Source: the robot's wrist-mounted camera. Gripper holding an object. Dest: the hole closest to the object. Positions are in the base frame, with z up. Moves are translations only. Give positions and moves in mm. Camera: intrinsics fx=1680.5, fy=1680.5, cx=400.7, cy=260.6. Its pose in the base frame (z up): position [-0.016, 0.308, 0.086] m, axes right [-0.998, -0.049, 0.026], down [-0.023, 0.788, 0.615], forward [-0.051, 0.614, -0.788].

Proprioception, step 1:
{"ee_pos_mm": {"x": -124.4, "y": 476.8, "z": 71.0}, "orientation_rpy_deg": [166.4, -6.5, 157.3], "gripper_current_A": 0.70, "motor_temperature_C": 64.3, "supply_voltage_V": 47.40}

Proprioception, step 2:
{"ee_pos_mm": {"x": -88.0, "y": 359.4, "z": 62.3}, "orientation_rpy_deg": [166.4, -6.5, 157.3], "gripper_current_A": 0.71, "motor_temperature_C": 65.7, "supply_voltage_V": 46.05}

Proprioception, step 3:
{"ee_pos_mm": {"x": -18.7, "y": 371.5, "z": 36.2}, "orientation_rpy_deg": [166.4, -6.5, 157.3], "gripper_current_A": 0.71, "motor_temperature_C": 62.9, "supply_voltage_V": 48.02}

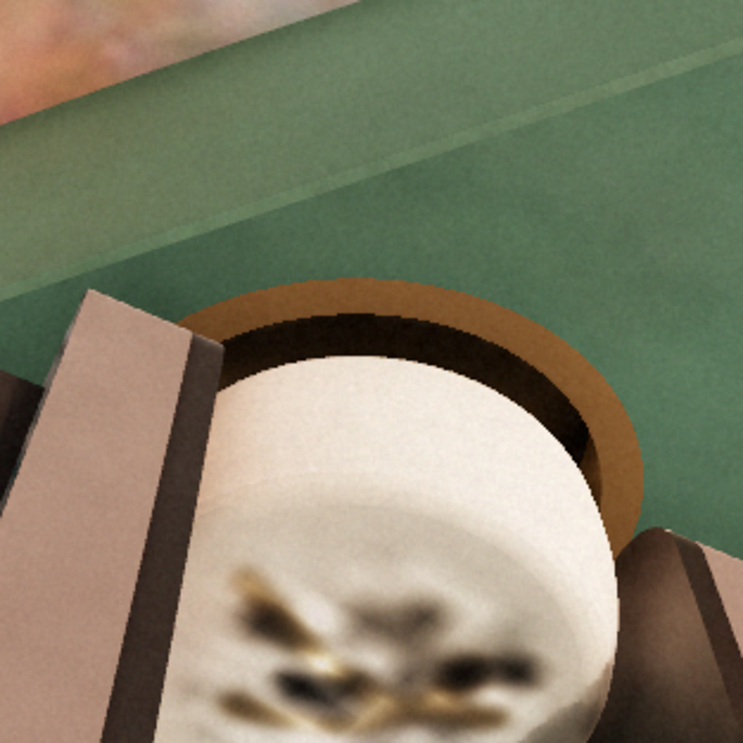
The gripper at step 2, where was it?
{"x": -88.0, "y": 359.4, "z": 62.3}
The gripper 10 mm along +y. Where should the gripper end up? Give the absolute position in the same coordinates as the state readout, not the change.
{"x": -18.7, "y": 381.5, "z": 36.2}
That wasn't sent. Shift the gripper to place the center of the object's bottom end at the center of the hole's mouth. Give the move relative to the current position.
{"x": 0.3, "y": 7.2, "z": -9.3}
